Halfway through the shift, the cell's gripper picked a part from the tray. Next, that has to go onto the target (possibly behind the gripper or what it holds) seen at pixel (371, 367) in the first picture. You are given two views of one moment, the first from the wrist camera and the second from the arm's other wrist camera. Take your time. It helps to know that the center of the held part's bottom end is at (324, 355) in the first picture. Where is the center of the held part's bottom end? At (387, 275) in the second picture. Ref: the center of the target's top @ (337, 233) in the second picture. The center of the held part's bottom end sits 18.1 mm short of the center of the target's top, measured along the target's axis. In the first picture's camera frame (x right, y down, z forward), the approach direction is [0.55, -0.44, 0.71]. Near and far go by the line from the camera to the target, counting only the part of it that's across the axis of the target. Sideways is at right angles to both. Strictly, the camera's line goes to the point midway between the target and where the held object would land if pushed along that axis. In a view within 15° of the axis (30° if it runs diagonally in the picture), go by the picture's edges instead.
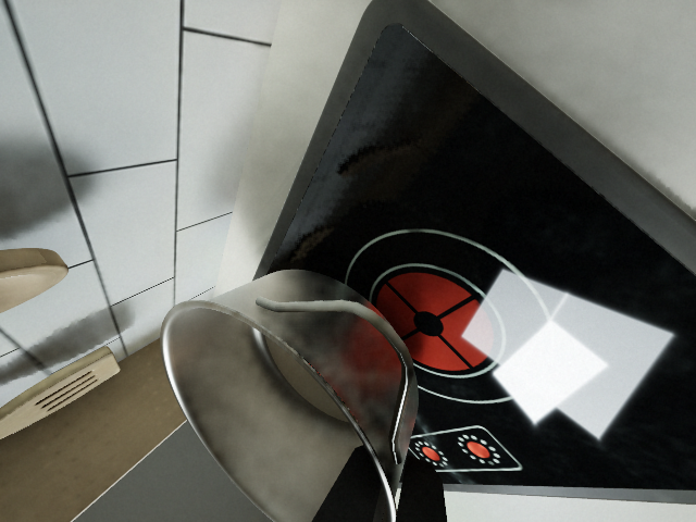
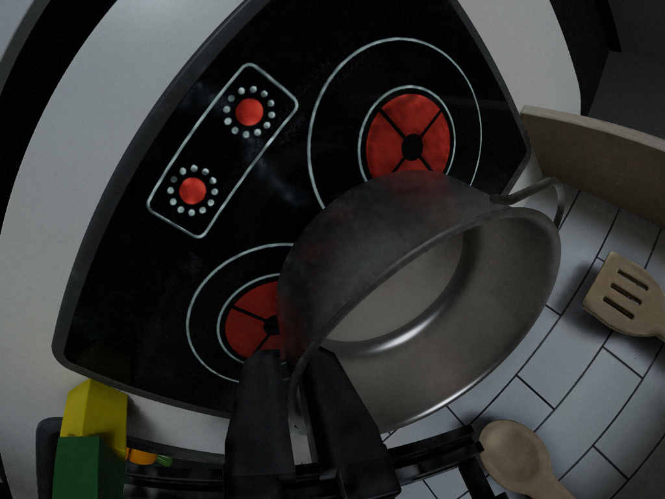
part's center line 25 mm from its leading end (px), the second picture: (413, 310)

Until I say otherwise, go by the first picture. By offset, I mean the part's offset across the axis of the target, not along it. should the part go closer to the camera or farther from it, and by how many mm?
farther from the camera, 5.6 mm

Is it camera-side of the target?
Yes.
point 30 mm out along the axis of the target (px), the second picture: (369, 261)
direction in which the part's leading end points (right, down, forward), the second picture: [-0.33, -0.54, 0.78]
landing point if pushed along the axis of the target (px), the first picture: (343, 335)

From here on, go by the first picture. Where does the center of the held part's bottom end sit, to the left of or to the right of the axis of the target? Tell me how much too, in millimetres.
24.7 mm left

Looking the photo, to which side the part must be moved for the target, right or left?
Right
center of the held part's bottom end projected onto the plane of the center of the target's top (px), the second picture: (368, 258)
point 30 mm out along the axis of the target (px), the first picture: (343, 408)
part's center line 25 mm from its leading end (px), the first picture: (296, 387)
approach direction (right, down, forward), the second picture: [-0.41, -0.42, 0.81]

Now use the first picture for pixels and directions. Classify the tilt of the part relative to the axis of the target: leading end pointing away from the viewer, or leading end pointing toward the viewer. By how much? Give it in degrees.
8 deg away
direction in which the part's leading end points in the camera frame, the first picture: [0.49, -0.34, 0.80]
